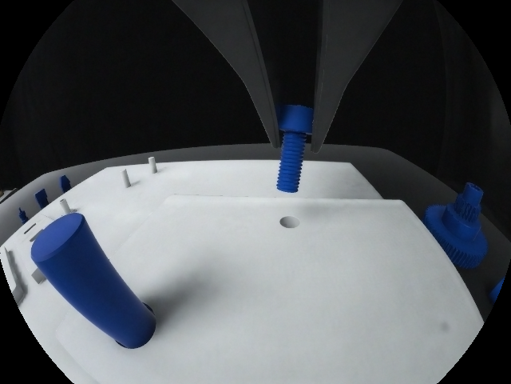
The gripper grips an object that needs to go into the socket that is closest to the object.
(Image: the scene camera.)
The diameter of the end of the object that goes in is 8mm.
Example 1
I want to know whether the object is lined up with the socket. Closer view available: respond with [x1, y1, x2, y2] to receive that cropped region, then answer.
[190, 60, 410, 280]
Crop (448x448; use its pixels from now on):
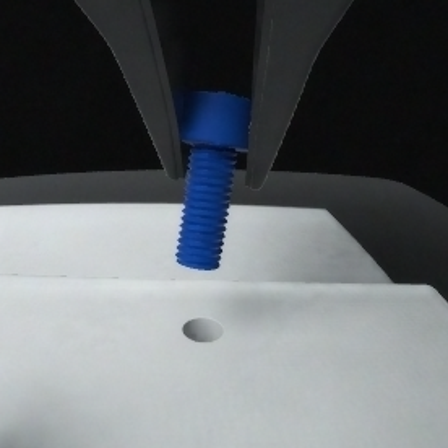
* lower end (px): x=197, y=263
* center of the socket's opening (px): x=203, y=329
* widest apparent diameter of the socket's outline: 40 px
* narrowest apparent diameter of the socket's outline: 24 px
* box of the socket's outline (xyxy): [183, 317, 222, 341]
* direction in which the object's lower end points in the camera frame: [-0.11, 0.95, 0.29]
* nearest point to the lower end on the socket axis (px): x=207, y=243
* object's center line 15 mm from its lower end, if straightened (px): x=199, y=178
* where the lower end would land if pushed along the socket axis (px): x=192, y=353

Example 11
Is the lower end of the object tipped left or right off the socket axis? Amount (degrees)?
left, 7°

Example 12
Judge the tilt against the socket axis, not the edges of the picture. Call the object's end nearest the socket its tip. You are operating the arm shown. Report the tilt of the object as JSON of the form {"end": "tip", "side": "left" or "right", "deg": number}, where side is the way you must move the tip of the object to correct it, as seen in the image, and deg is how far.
{"end": "tip", "side": "right", "deg": 7}

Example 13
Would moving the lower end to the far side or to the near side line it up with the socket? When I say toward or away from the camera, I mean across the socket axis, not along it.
far side

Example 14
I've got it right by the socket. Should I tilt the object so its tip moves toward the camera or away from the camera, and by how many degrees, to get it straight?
Tip away from the camera, 12°

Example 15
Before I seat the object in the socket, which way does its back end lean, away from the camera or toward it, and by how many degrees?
Away from the camera, by 12 degrees.
